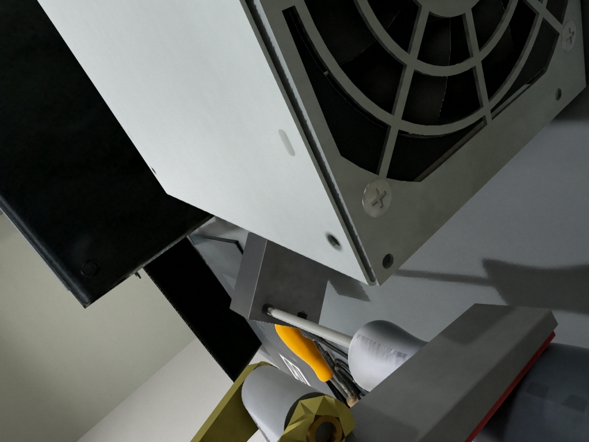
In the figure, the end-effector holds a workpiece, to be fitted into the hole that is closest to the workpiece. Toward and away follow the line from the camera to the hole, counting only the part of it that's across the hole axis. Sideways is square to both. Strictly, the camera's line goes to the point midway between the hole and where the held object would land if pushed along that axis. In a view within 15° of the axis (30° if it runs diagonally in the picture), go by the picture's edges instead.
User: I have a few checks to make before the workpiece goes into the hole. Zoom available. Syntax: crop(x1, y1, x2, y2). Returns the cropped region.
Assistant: crop(210, 260, 310, 360)
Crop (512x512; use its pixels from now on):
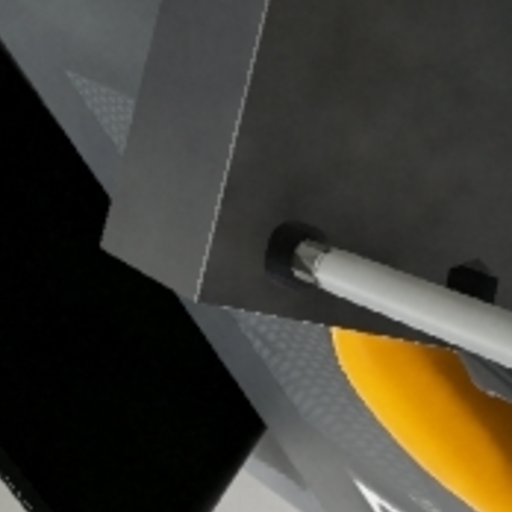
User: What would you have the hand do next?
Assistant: It's lined up and straight, so guide it straight in.
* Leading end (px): (299, 255)
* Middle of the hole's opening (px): (296, 255)
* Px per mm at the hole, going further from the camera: 6.7
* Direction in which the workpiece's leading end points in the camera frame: [-0.42, 0.06, 0.91]
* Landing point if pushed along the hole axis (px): (296, 254)
